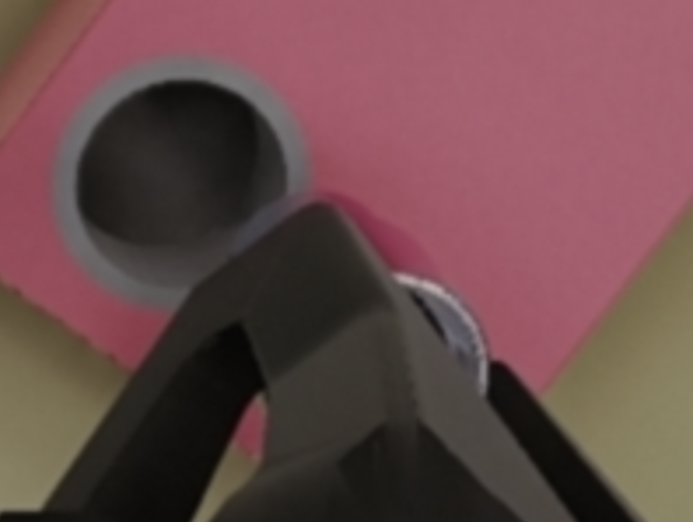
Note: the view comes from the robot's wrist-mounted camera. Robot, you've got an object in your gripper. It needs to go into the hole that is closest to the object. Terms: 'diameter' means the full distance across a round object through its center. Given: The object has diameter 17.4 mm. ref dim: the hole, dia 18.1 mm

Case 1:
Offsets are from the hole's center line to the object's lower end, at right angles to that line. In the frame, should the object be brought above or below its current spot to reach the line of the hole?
Above
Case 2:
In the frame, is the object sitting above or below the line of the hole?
Below
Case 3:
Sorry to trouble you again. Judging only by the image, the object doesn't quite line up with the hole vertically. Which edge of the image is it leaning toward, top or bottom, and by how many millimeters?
Bottom, 6.3 mm
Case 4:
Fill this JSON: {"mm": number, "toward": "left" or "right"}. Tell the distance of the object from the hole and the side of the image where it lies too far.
{"mm": 9.9, "toward": "right"}
